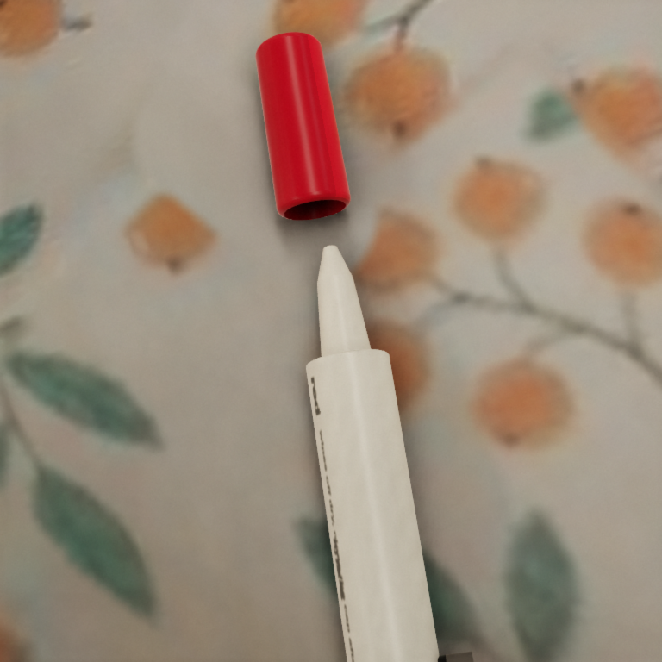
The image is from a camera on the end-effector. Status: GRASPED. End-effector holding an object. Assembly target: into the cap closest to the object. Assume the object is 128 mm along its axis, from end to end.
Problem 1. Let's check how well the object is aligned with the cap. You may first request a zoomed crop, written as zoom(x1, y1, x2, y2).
zoom(230, 150, 430, 350)
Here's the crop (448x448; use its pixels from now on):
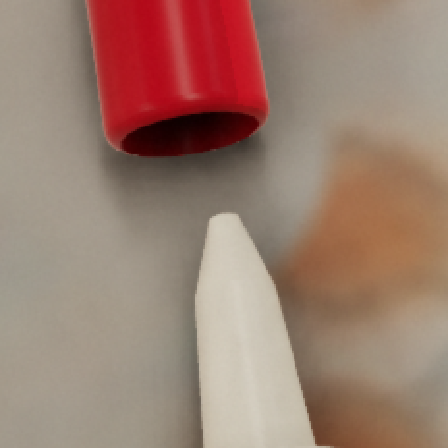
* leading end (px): [223, 218]
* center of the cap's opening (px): [189, 134]
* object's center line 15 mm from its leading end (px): [245, 361]
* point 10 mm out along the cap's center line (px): [206, 234]
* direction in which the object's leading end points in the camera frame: [-0.14, -0.95, 0.26]
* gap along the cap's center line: 7.7 mm
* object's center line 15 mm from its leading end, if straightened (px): [248, 365]
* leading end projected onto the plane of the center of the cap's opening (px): [211, 143]

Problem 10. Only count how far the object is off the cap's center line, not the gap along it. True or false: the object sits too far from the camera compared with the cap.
True

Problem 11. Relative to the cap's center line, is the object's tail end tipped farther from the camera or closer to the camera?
closer

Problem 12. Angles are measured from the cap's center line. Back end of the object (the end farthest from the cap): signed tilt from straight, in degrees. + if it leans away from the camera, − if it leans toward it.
-8°

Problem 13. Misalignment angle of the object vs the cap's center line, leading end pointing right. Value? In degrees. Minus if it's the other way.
1

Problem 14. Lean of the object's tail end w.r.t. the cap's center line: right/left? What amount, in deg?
1 degree left
